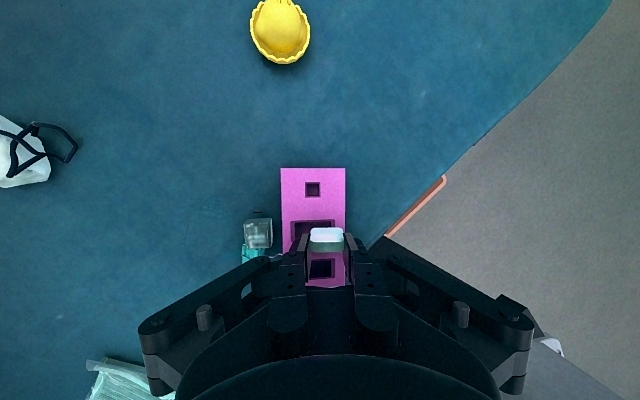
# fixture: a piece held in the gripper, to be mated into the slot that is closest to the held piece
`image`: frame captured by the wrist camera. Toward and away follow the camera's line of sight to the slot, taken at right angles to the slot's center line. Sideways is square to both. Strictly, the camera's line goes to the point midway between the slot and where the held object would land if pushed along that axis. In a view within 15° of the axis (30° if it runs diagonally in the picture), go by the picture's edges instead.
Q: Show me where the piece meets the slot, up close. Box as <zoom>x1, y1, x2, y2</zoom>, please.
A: <zoom>270, 170, 380, 280</zoom>
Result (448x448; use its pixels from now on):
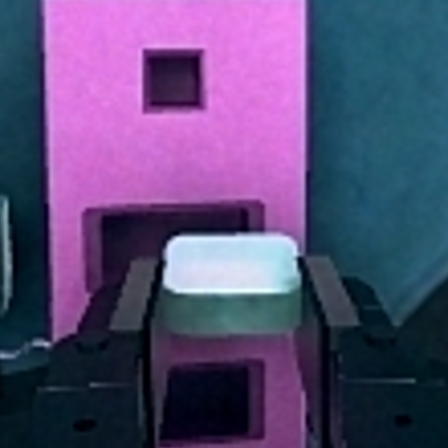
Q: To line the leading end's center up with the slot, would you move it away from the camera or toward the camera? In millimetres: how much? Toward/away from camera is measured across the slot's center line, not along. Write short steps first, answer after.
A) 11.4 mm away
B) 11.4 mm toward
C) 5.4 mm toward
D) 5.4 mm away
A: Leading end at (230, 255), slot at (176, 246)
Gap along the axis ≈ 7.7 mm
Pushed straight in, it lands at (224, 246)
Its miss has a component of 24.0 px away from the camera
Scale that way ≈ 4.41 px/mm
Offset = 24.0 / 4.41 = 5.4 mm
So: C
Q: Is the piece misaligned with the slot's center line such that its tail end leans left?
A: Yes
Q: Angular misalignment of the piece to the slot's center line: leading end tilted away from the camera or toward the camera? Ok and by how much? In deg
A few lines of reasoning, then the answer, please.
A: Leading end at (230, 255)
20 mm back along its center line: (231, 308)
If it were straight, that would be at (250, 283)
The difference has a component of 14.1 px away from the camera
At about 5.14 px/mm, that's 14.1 / 5.14 = 2.7 mm
Its tail end leans asin(2.7 / 20) = 8° that way, so its leading end points toward the camera
So: Toward, 8°
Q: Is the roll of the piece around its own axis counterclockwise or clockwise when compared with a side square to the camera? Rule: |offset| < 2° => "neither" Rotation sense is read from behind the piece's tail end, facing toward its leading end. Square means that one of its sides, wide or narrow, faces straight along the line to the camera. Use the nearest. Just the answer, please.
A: neither
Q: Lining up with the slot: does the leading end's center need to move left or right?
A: Left
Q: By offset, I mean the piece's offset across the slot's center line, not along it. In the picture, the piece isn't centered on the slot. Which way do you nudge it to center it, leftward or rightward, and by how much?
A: Leftward, 9.3 mm
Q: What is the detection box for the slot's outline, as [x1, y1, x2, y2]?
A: [99, 208, 249, 285]
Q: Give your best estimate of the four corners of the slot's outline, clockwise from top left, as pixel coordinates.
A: (99, 214), (249, 208), (249, 277), (101, 285)
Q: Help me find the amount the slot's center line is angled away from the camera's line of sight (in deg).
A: 16°
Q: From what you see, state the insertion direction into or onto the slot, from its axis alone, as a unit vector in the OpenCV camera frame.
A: [-0.14, -0.09, 0.99]
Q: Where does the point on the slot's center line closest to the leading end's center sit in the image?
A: (180, 255)
